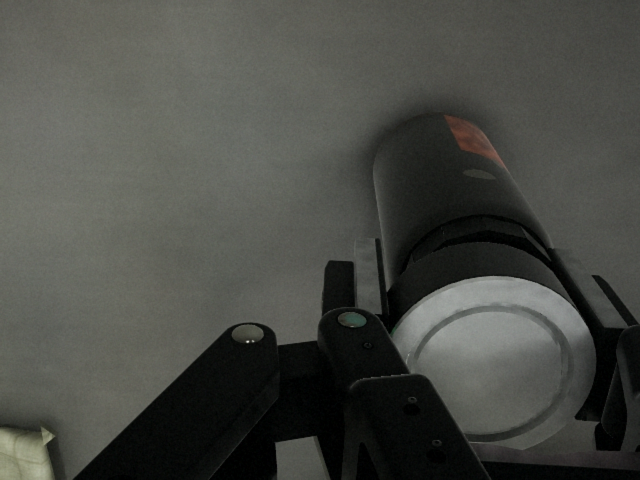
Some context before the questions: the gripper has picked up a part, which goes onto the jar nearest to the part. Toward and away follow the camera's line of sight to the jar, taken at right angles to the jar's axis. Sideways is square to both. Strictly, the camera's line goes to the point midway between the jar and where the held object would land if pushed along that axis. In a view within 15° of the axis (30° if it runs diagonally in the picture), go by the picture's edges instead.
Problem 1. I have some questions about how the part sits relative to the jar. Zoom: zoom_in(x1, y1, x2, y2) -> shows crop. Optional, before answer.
zoom_in(260, 110, 630, 480)
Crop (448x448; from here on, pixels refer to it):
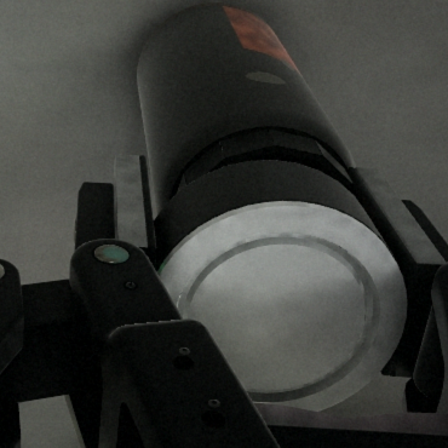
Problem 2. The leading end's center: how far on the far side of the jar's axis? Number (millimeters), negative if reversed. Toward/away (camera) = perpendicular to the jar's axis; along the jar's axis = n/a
-2.1
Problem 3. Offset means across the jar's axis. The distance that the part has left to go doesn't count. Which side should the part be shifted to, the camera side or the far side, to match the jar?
The far side, 2.1 mm.
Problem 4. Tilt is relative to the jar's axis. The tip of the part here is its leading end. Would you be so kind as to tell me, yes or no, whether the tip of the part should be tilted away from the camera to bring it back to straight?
No
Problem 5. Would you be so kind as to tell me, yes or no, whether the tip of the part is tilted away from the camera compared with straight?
Yes
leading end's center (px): [256, 265]
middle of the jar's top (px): [267, 228]
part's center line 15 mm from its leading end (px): [273, 314]
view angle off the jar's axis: 35 deg
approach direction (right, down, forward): [0.01, -0.46, 0.89]
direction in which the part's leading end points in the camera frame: [0.03, -0.41, 0.91]
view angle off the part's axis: 33 deg
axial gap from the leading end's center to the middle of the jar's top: 12.8 mm
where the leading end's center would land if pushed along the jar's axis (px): [244, 226]
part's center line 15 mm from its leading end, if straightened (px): [274, 318]
